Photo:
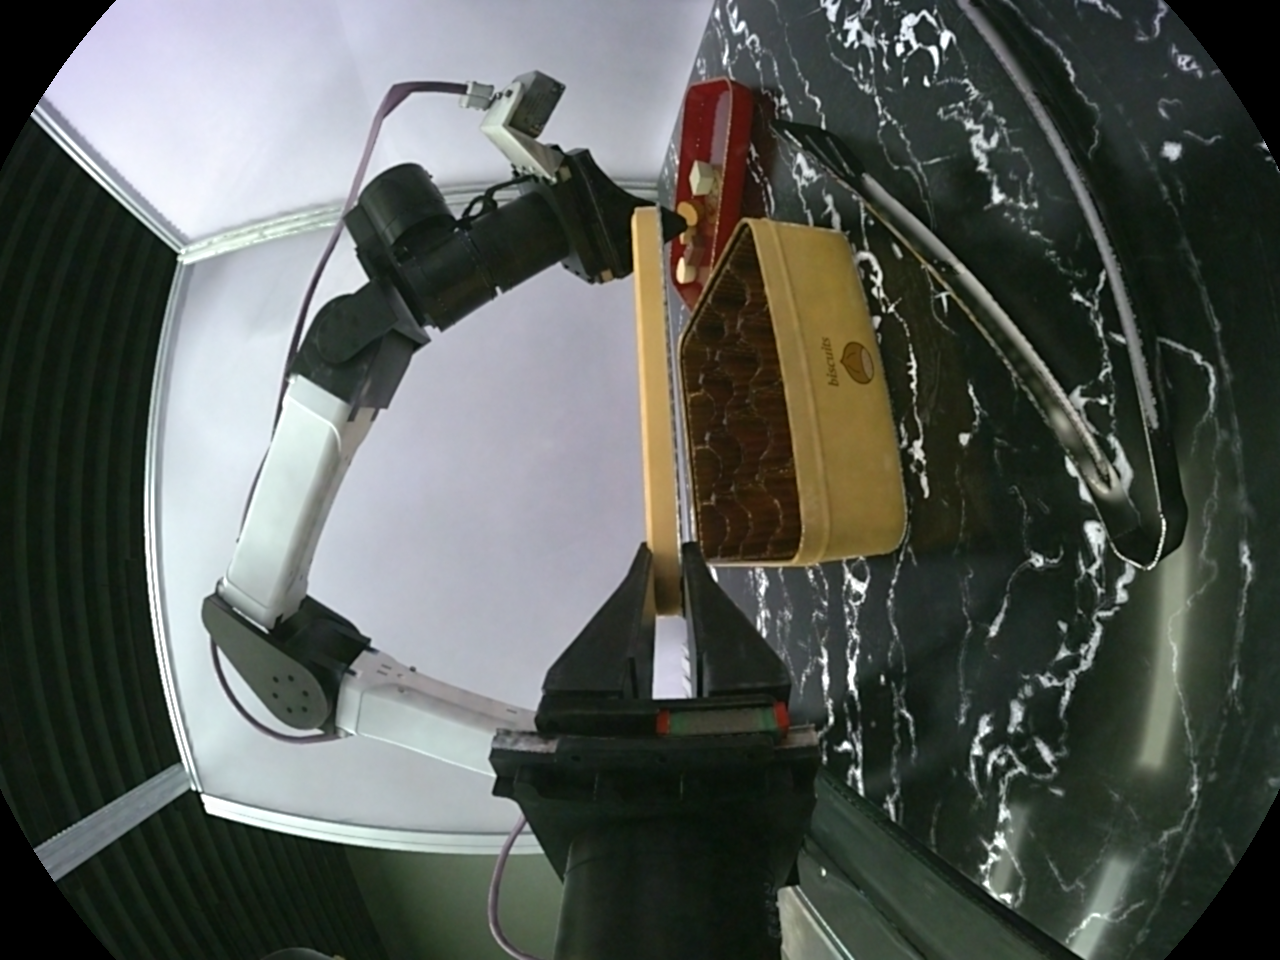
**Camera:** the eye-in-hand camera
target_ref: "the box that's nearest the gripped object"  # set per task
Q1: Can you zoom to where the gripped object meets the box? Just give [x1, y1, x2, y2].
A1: [350, 30, 1040, 720]
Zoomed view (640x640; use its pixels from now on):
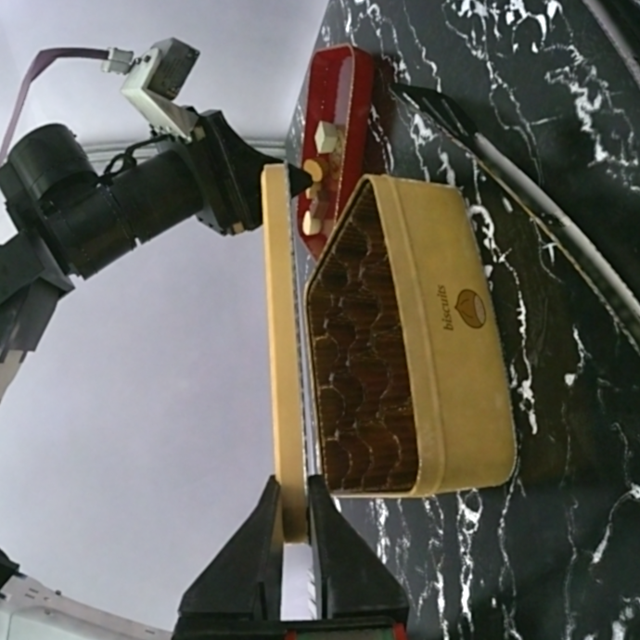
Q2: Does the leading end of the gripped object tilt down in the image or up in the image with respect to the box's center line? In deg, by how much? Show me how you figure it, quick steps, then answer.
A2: Leading end at (303, 369)
10 mm back along its center line: (287, 370)
If it were straight, that would be at (287, 369)
The difference has a component of 0.5 px down in the image
At about 1.67 px/mm, that's 0.5 / 1.67 = 0.3 mm
Its tail end leans asin(0.3 / 10) = 2° that way, so its leading end points up in the image
Final answer: Up, 2 deg
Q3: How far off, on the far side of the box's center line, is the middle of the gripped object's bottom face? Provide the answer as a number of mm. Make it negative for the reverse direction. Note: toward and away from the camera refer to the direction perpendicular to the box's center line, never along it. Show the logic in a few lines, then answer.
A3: Leading end at (303, 369), box at (344, 358)
Gap along the axis ≈ 33.2 mm
Pushed straight on, it lands at (355, 368)
Its miss has a component of 11.0 px toward the camera
Scale that way ≈ 0.51 px/mm
Offset = 11.0 / 0.51 = 21.6 mm
Final answer: -21.6
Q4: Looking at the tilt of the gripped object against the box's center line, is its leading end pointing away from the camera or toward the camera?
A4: Toward
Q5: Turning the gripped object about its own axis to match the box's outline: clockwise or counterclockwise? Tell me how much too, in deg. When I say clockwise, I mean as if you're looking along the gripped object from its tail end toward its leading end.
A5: Counterclockwise, 3 deg
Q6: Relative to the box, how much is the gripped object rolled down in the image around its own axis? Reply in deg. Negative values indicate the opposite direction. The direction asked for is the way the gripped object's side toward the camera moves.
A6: 3
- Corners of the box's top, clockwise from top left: (369, 159), (425, 497), (321, 497), (302, 291)
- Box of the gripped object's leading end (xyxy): [287, 139, 312, 561]
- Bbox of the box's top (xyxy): [302, 159, 425, 497]
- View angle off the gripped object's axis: 90 deg
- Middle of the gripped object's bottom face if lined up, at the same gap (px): (295, 359)
